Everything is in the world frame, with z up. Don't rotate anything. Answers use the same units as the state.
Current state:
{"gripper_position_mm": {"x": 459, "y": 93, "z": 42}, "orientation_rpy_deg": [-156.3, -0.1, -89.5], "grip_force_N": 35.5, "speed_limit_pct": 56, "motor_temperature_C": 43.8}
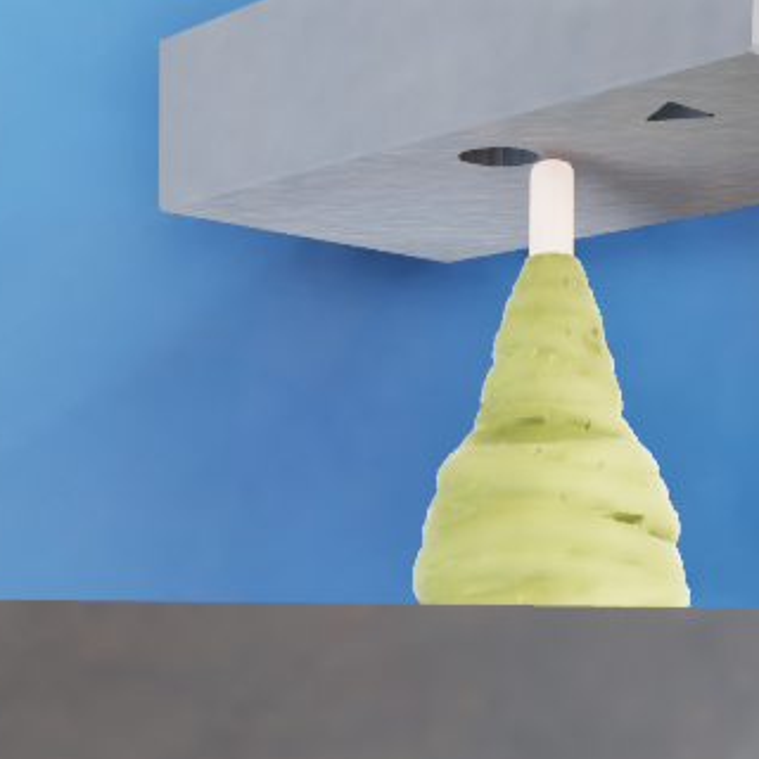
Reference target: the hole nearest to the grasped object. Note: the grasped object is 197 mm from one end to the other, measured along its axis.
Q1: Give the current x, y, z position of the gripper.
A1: {"x": 459, "y": 93, "z": 42}
